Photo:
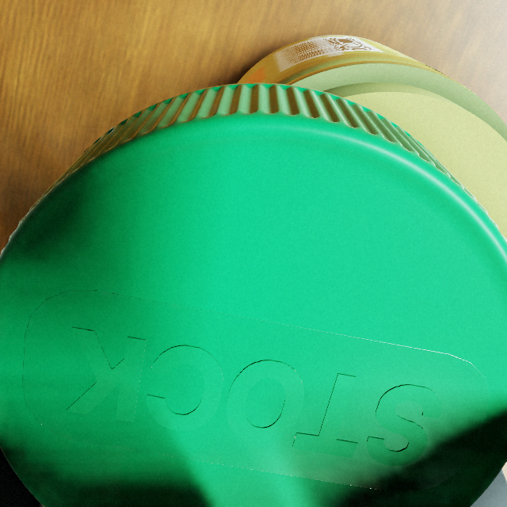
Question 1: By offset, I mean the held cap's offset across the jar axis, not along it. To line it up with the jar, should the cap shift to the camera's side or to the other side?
the other side
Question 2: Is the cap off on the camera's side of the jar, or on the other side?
the camera's side
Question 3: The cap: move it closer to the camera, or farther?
Farther
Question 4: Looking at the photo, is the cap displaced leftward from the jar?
Yes
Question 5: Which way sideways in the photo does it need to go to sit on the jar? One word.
right
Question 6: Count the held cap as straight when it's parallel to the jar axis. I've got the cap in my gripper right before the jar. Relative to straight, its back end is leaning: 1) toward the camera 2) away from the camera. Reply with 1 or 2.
1
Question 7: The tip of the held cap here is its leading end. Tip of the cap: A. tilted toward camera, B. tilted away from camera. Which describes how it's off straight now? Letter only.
B
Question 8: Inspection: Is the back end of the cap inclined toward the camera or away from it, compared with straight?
The back end is inclined 1.7° toward the camera.
